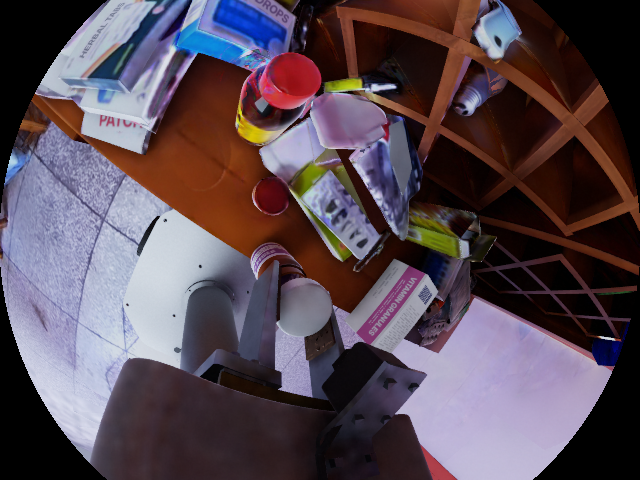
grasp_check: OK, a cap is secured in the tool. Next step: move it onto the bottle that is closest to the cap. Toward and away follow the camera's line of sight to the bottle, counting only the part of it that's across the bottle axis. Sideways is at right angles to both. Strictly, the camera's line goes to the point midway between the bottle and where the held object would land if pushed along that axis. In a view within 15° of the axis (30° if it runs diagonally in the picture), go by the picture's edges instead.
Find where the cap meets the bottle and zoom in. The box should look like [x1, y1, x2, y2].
[240, 240, 350, 350]
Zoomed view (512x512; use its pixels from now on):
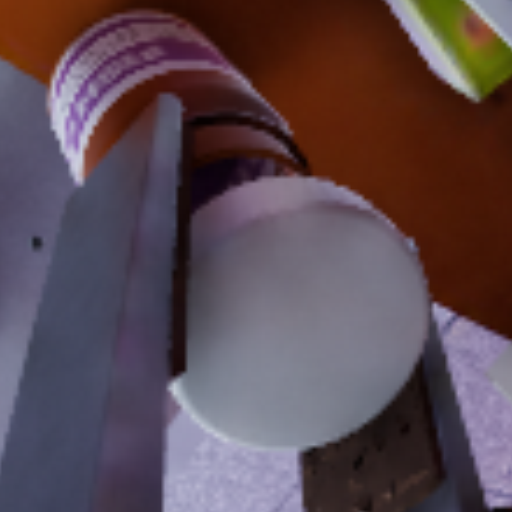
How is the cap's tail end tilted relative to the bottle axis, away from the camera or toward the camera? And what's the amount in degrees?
Toward, 7°
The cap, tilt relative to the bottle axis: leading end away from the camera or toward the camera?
Away
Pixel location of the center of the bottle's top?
[233, 240]
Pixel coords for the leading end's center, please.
[279, 301]
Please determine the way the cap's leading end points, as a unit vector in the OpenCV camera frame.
[-0.38, -0.15, 0.91]
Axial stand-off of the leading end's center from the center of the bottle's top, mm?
18.7 mm
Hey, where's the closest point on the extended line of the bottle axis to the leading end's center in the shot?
[276, 302]
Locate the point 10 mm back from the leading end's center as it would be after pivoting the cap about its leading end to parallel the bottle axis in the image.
[306, 340]
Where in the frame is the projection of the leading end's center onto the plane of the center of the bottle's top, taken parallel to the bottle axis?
[235, 239]
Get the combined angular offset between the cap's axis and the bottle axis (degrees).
8°
